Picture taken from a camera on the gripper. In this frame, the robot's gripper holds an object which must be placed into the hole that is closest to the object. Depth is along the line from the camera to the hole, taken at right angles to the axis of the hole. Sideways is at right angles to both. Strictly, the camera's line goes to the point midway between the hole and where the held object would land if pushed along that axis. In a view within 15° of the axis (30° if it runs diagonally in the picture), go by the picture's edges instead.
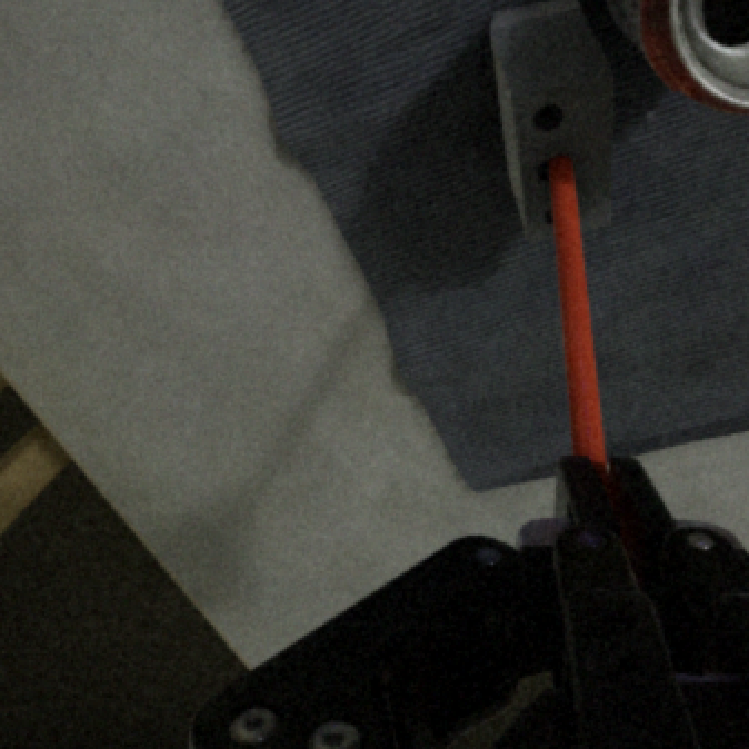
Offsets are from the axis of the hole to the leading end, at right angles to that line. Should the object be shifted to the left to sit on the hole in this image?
Yes

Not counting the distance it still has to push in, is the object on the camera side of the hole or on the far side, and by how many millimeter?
On the camera side, 2.4 mm.

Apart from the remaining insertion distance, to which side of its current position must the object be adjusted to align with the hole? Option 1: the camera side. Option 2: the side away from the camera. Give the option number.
2

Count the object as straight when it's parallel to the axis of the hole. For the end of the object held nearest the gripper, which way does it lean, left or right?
left

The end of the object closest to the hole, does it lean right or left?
It leans right.

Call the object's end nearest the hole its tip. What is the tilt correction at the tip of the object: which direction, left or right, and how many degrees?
Left, 9°
